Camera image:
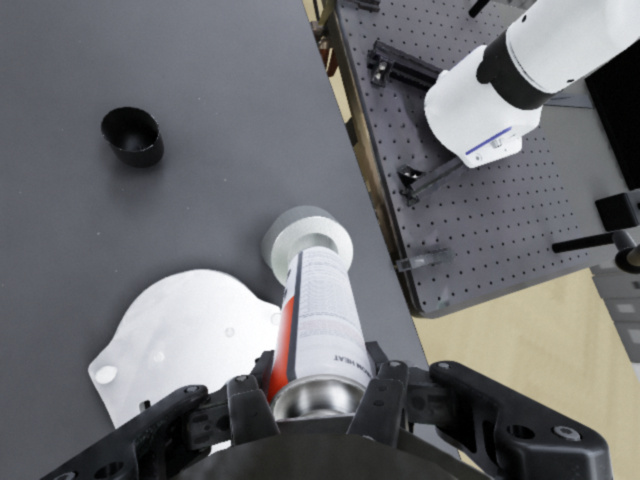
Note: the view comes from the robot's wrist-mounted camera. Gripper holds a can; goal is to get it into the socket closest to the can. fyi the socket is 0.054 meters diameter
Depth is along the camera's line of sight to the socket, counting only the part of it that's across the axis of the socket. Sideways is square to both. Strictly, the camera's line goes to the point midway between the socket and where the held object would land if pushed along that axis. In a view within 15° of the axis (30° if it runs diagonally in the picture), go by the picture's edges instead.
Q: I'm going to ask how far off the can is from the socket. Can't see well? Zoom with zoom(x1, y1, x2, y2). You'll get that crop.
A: zoom(180, 180, 480, 480)
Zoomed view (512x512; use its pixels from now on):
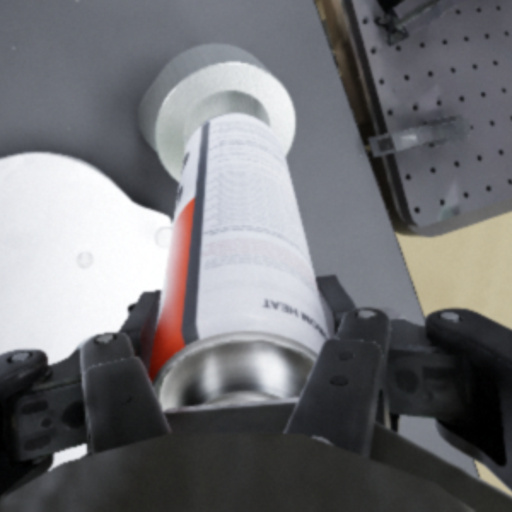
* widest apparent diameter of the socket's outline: 89 px
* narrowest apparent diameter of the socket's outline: 79 px
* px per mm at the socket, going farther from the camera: 1.5
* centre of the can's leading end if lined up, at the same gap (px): (242, 160)
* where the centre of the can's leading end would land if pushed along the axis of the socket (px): (220, 128)
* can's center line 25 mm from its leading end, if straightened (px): (245, 180)
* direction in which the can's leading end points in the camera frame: [-0.03, -0.37, 0.93]
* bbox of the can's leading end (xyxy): [185, 112, 282, 198]
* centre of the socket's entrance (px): (227, 132)
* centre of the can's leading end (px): (234, 156)
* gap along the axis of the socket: 37.4 mm
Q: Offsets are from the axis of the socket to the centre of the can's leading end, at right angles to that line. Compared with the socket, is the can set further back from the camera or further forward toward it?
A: Further forward
